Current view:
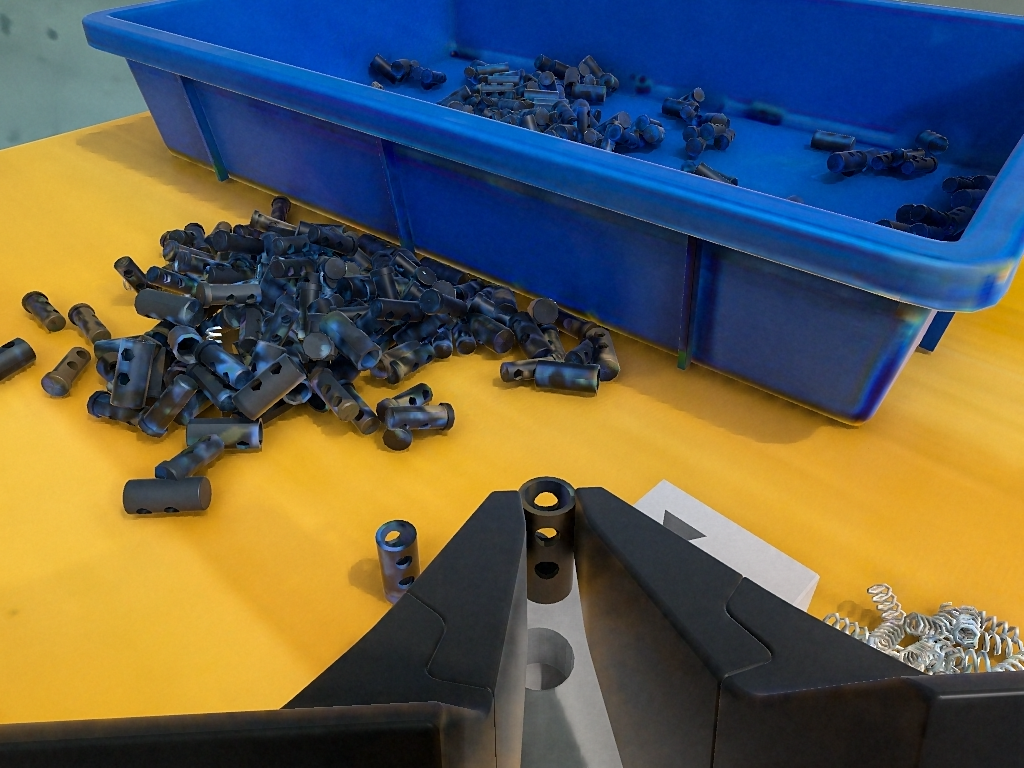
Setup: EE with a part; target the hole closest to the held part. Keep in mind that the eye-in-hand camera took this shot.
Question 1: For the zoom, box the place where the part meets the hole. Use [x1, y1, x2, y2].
[390, 420, 690, 720]
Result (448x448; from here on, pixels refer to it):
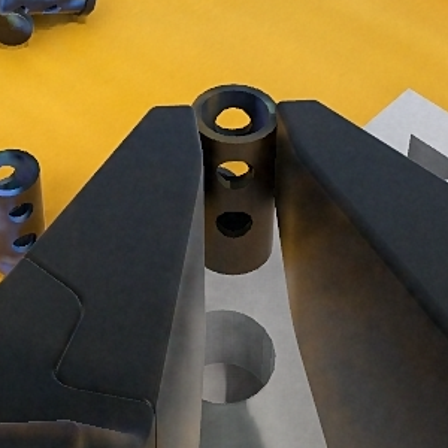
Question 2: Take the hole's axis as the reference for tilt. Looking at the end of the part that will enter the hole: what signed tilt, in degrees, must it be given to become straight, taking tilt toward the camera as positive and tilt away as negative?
-6°
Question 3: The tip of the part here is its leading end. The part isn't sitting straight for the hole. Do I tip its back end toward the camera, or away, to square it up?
Toward
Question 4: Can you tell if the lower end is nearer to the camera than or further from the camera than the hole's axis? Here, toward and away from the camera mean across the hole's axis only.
Further
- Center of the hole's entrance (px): (223, 355)
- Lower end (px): (231, 245)
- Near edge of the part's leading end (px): (230, 278)
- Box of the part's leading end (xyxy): [191, 215, 272, 277]
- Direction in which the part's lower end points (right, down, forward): [0.01, 0.84, 0.54]
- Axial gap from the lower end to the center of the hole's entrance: 15 mm
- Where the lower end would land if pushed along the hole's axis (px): (229, 329)
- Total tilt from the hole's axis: 6°
